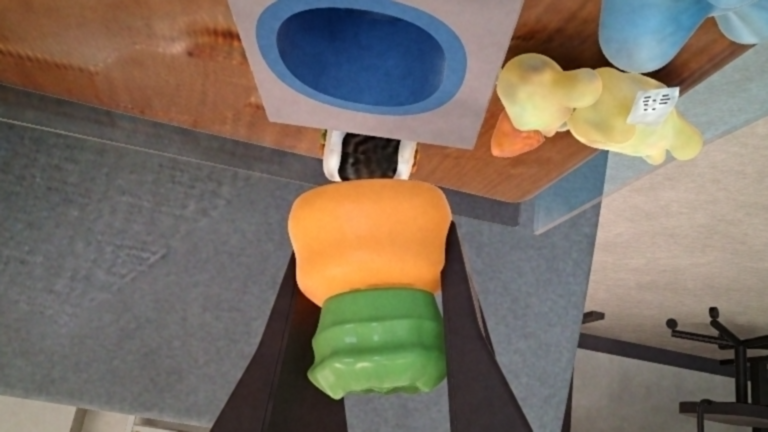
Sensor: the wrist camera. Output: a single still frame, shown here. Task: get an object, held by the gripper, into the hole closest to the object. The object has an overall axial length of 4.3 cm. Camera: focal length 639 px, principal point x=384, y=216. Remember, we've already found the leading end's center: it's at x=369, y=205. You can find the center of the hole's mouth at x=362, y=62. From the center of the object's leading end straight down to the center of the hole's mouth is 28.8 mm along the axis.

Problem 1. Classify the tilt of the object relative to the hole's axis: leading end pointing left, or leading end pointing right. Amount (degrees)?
12° left

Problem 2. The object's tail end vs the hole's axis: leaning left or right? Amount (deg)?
12° right

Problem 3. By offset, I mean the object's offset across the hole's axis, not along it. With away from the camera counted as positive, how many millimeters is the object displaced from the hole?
13.7 mm

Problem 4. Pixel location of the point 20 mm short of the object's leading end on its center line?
x=375, y=289

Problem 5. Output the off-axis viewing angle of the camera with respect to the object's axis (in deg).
71

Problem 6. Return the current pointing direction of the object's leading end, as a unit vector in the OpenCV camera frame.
[-0.06, -0.95, 0.31]

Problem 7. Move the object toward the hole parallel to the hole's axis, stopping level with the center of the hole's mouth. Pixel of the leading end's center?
x=387, y=97

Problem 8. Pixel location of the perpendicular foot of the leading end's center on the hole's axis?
x=340, y=178

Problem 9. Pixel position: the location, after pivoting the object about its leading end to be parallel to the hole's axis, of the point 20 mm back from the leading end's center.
x=356, y=288

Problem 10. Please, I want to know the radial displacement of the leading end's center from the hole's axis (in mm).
15.6
